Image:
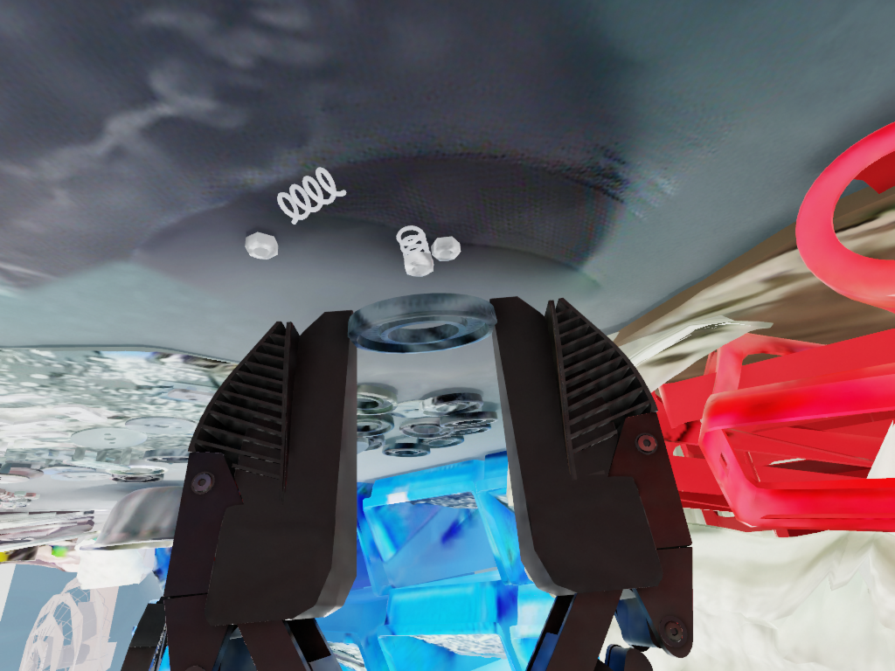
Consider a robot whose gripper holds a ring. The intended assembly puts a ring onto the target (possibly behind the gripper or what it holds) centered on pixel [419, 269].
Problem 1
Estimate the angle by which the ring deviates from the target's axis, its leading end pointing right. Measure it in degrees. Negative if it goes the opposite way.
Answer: -0.8

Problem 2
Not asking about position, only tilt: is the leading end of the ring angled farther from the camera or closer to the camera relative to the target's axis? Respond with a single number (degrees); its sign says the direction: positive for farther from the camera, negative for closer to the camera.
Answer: -9.9

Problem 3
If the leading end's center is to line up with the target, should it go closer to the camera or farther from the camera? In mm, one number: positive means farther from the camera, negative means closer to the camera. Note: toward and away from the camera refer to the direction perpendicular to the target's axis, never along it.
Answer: -2.4

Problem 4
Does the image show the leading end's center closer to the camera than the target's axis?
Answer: No
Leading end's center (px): (422, 318)
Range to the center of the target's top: 15.5 cm
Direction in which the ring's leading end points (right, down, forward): [-0.10, -0.96, 0.25]

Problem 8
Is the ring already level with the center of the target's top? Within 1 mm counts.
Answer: No
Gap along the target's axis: 17.2 mm
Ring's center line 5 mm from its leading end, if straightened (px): (423, 332)
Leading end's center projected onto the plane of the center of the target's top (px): (418, 273)
